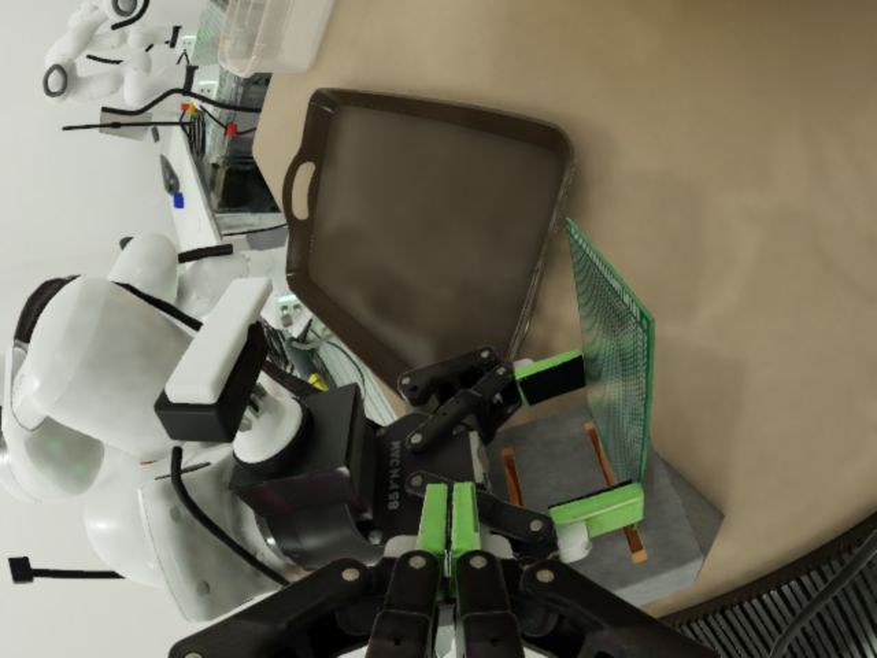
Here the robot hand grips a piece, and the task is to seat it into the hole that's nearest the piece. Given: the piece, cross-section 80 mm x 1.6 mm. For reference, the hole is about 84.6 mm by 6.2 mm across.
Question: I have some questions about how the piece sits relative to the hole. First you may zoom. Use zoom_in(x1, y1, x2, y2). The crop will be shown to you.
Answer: zoom_in(377, 158, 877, 658)
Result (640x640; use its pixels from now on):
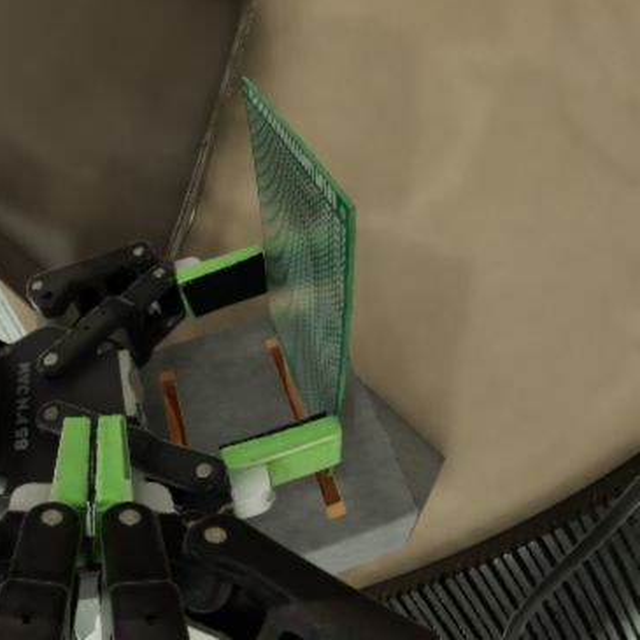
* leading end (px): (299, 393)
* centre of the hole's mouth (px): (302, 418)
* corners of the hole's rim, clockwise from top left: (268, 348), (281, 344), (341, 501), (326, 506)
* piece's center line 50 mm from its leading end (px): (299, 309)
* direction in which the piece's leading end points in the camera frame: [0.28, 0.79, 0.54]

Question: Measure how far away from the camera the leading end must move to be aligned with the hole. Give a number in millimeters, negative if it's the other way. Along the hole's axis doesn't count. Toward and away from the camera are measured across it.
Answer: -4

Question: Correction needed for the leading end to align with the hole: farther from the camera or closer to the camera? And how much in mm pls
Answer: closer, 4 mm

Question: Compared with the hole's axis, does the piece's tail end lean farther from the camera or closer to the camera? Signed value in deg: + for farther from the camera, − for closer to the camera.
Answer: 1

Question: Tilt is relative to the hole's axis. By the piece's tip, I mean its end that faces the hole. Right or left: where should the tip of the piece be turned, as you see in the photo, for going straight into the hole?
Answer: right
